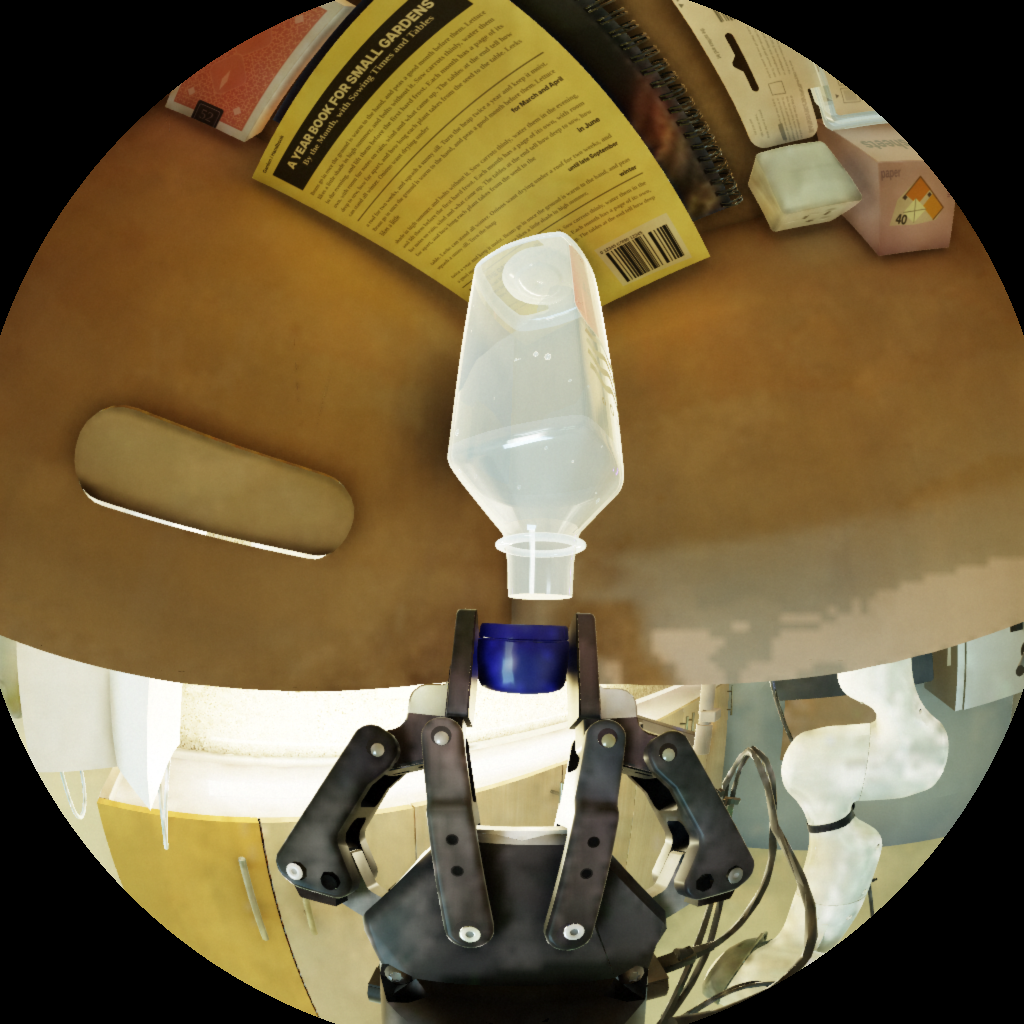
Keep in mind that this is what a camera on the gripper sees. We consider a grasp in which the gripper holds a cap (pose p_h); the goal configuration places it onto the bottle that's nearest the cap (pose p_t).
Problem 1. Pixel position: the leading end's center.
x=524, y=624
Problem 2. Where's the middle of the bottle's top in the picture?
x=539, y=597
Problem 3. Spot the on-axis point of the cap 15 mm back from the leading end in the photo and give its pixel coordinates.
x=522, y=667
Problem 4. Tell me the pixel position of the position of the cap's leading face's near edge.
x=523, y=624
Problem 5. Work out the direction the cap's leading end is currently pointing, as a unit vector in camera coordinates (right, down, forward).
[0.04, -0.95, 0.30]
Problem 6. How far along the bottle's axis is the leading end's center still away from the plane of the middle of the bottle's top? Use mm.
10 mm
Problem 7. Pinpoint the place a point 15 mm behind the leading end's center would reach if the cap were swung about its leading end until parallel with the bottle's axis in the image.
x=523, y=667
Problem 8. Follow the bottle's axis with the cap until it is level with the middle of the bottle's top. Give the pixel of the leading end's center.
x=525, y=596
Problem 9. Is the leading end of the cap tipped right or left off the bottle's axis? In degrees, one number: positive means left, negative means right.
-1
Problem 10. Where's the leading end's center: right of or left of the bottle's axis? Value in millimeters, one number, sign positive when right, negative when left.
-5
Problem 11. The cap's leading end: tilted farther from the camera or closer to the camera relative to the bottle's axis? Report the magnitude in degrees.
1° closer
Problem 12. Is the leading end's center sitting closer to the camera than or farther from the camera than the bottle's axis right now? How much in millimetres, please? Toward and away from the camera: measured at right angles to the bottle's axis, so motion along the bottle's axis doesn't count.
Unclear from this view: somewhere between 7 mm closer and 8 mm farther. A closer look or another angle would help.
